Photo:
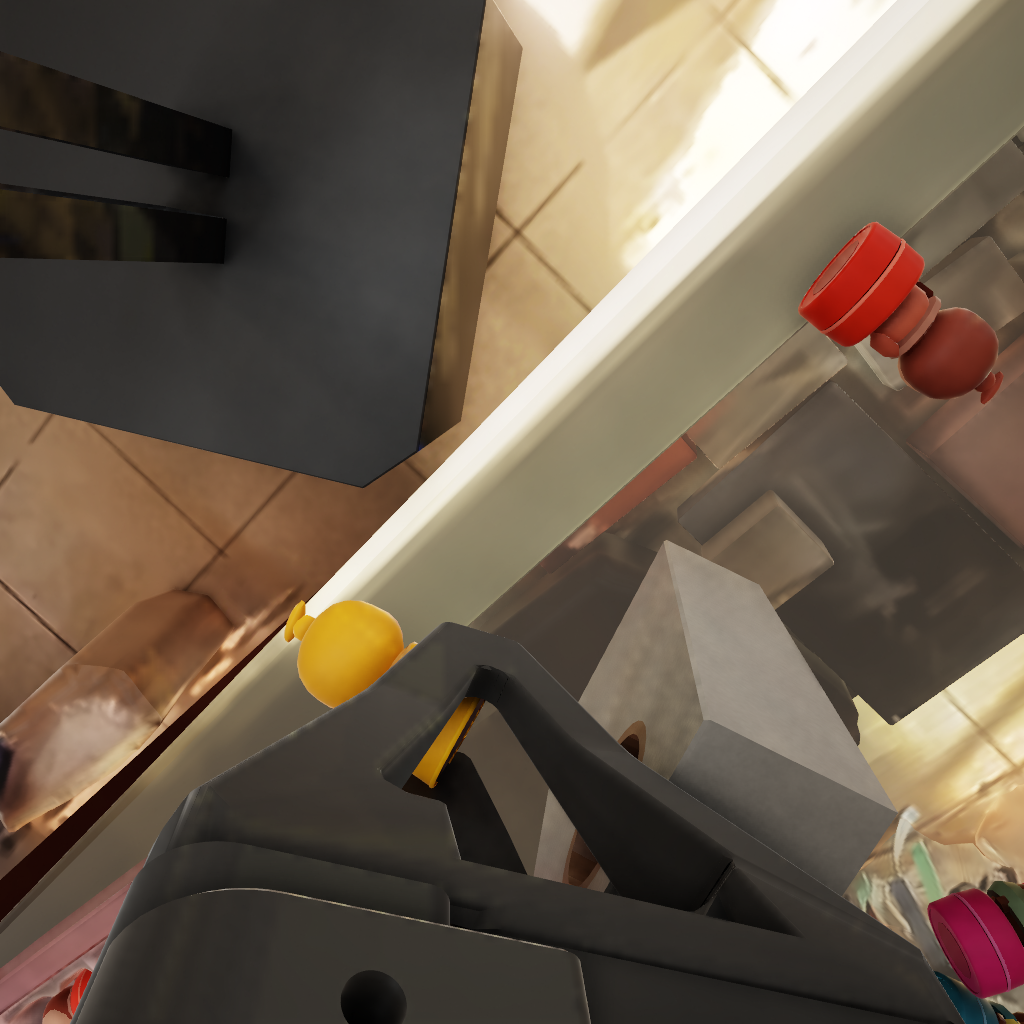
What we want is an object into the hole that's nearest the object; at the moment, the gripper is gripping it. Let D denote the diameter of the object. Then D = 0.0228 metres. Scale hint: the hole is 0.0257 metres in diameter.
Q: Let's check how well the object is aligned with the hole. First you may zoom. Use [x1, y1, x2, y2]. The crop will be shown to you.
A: [140, 330, 760, 950]
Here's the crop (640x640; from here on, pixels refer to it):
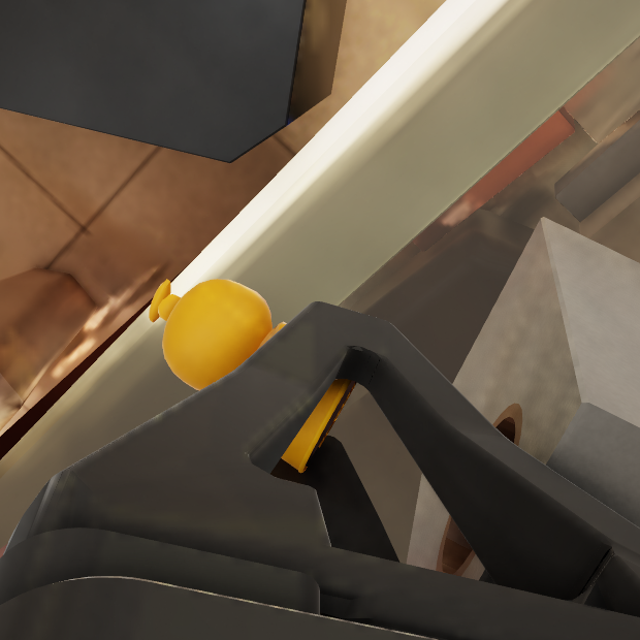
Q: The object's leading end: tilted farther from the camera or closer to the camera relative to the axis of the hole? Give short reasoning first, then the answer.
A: If it were straight, the object would be seen about 88° from end-on
It's seen about 92° from end-on
Its back end leans 92 - 88 = 4° farther from the camera, so its leading end points closer to the camera
So: closer
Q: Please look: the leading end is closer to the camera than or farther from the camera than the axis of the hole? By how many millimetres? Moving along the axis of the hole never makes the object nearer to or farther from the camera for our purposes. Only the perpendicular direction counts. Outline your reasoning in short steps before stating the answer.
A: Leading end at [339, 408], hole at [478, 493]
Gap along the axis ≈ 25.3 mm
Pushed straight in, it lands at [481, 479]
Its miss has a component of 2.4 px farther from the camera
Scale that way ≈ 1.37 px/mm
Offset = 2.4 / 1.37 = 1.8 mm
So: 1.8 mm farther
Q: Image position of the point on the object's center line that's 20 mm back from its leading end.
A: [234, 345]
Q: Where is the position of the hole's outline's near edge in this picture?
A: [495, 503]
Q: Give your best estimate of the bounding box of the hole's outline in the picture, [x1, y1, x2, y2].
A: [441, 417, 515, 576]
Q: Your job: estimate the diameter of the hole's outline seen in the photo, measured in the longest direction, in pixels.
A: 171
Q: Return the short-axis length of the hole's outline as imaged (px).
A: 36
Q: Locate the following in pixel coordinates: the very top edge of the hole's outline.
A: [510, 416]
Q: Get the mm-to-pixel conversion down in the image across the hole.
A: 6.6
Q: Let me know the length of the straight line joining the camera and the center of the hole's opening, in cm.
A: 13.6 cm
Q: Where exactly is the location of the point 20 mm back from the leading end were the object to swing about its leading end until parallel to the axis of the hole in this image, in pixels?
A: [229, 352]
